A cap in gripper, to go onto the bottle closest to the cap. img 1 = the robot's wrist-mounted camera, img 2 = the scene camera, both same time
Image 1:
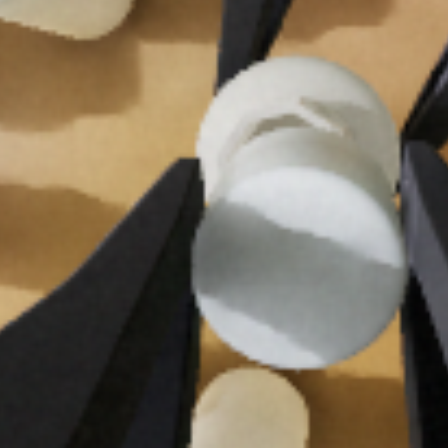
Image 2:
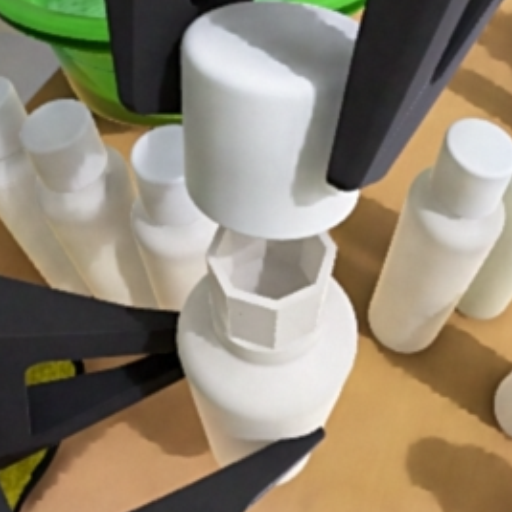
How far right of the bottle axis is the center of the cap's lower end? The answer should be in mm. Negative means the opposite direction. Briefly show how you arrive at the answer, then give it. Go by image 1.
Leading end at (302, 216), bottle at (284, 170)
Gap along the axis ≈ 9.4 mm
Pushed straight on, it lands at (306, 208)
Its miss has a component of 22.3 px right
Scale that way ≈ 6.9 px/mm
Offset = 22.3 / 6.9 = 3.2 mm
=> 3.2

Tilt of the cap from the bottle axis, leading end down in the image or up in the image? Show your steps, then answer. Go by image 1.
Leading end at (302, 216)
20 mm back along its center line: (299, 266)
If it were straight, that would be at (293, 237)
The difference has a component of 29.7 px down in the image
At about 8.58 px/mm, that's 29.7 / 8.58 = 3.5 mm
Its back end leans asin(3.5 / 20) = 10° that way, so its leading end points up in the image
=> Up

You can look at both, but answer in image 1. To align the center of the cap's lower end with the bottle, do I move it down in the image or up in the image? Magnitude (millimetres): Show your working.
Leading end at (302, 216), bottle at (284, 170)
Gap along the axis ≈ 9.4 mm
Pushed straight on, it lands at (306, 208)
Its miss has a component of 38.3 px down in the image
Scale that way ≈ 6.85 px/mm
Offset = 38.3 / 6.85 = 5.6 mm
=> Up, 5.6 mm

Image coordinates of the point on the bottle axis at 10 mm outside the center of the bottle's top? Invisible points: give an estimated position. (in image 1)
(278, 175)

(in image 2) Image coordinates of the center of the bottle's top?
(270, 250)

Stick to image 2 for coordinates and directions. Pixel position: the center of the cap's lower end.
(271, 178)

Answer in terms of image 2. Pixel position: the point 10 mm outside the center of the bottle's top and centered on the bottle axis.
(272, 211)

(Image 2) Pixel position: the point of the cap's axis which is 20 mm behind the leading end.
(283, 56)

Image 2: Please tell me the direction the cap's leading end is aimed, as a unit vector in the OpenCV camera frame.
[-0.04, 0.61, 0.79]

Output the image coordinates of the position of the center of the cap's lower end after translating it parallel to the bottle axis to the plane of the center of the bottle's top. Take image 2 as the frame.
(270, 216)

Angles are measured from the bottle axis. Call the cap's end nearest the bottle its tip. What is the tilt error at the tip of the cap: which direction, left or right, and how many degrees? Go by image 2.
Left, 3°

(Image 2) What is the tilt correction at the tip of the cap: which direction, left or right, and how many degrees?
Right, 3°
